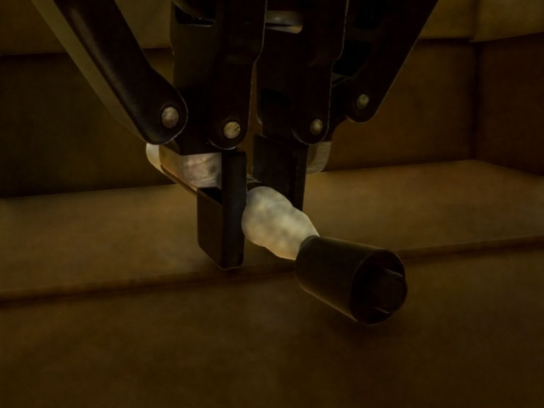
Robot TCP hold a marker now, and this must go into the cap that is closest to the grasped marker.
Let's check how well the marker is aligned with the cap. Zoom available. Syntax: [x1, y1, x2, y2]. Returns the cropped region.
[220, 170, 360, 310]
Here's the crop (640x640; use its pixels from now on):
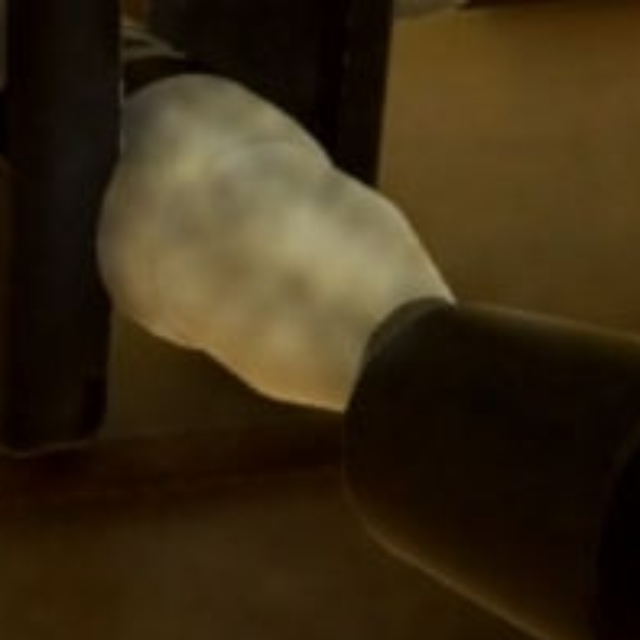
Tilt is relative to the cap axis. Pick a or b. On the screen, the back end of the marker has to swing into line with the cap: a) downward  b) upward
a
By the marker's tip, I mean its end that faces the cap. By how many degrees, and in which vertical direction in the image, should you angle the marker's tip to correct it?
11° up
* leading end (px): (415, 359)
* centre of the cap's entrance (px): (446, 430)
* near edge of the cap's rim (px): (353, 396)
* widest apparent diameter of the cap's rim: 251 px
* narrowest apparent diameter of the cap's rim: 190 px
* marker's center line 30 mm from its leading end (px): (165, 186)
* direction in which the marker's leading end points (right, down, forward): [0.51, 0.33, -0.79]
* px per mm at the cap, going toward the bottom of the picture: 17.2
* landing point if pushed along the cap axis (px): (453, 372)
